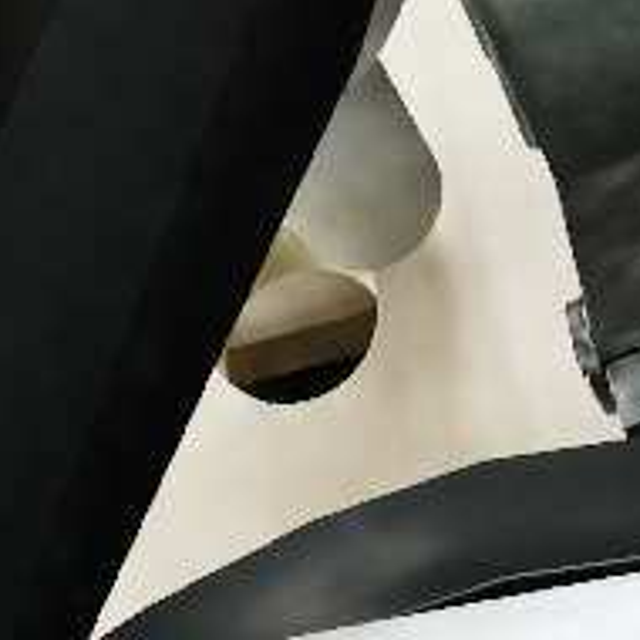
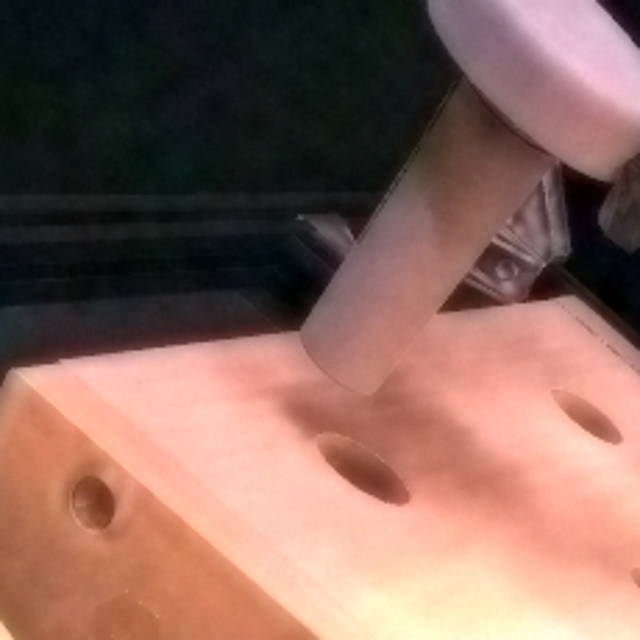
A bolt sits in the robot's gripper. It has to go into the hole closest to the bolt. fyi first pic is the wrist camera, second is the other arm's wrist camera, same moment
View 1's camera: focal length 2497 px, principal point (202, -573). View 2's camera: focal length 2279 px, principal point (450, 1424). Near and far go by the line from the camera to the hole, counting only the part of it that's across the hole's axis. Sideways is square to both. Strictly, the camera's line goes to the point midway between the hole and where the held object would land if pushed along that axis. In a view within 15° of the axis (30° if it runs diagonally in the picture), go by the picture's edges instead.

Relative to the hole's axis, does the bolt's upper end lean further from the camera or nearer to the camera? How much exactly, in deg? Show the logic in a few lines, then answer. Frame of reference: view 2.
If it were straight, the bolt would be seen about 72° from end-on
It's seen about 68° from end-on
Its upper end leans 72 - 68 = 4° nearer to the camera, so its lower end points further from the camera
So: nearer, 4°
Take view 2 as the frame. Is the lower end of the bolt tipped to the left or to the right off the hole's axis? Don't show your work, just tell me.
left
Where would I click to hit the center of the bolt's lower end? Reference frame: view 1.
(368, 196)
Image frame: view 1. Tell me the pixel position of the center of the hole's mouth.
(288, 311)
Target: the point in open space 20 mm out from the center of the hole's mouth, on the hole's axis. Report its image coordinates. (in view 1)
(245, 230)
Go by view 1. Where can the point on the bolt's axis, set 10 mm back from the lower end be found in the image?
(336, 151)
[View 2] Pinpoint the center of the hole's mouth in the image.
(363, 468)
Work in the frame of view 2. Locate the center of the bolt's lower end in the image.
(337, 361)
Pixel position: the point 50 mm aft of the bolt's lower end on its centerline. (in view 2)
(547, 60)
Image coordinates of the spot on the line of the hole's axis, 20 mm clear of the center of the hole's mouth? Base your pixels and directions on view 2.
(432, 351)
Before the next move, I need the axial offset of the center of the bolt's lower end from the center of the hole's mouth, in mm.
11.0 mm
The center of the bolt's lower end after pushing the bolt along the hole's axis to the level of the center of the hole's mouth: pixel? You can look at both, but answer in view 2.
(301, 426)
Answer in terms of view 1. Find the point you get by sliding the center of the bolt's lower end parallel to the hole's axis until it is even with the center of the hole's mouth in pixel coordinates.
(387, 242)
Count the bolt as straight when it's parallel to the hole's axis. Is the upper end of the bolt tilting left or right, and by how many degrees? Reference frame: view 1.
Left, 6 degrees
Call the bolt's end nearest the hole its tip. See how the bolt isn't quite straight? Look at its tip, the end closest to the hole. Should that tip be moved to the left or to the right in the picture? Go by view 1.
Left
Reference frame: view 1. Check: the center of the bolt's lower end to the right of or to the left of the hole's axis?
right
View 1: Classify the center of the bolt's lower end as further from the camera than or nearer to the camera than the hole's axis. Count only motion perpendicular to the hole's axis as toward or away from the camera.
further
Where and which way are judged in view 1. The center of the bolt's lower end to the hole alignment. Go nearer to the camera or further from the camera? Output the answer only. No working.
nearer
